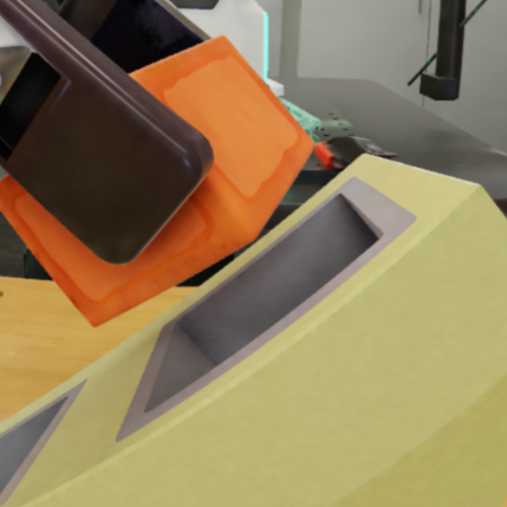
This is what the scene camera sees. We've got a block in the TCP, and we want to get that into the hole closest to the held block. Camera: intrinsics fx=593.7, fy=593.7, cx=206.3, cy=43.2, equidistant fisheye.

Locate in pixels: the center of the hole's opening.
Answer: [260, 288]
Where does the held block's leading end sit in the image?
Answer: [211, 236]
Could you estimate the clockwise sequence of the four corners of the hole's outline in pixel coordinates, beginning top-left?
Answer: [176, 321], [339, 192], [390, 231], [142, 415]
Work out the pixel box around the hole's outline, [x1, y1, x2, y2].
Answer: [142, 192, 390, 415]
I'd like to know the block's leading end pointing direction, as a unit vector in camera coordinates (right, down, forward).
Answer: [0.62, 0.78, -0.10]
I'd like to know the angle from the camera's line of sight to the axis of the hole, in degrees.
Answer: 76
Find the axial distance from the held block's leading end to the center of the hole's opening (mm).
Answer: 11
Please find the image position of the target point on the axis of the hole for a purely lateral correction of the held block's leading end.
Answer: [216, 238]
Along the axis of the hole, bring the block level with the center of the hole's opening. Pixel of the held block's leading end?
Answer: [251, 283]
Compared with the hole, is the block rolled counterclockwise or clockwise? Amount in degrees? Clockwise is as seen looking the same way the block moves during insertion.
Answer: 25° clockwise
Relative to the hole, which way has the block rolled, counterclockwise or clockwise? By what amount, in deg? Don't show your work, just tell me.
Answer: 25° clockwise
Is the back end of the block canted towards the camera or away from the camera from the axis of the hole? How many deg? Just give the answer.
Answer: 3° towards
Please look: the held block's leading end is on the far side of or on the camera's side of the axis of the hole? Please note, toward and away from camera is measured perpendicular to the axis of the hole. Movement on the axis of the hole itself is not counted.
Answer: Far side
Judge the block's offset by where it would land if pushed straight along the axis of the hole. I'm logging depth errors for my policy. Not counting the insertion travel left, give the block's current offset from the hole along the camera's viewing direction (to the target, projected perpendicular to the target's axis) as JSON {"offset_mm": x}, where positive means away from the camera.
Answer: {"offset_mm": 7}
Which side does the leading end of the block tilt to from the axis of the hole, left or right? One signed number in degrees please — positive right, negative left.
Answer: -1
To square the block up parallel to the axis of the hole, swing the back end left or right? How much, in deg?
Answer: 1° left
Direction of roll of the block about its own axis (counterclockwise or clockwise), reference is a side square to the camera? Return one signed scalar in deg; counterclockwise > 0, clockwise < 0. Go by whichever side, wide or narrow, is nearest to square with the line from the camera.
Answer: -35
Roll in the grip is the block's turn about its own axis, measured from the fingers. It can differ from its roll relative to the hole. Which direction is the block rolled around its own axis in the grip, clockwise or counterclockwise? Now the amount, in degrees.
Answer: 7° clockwise
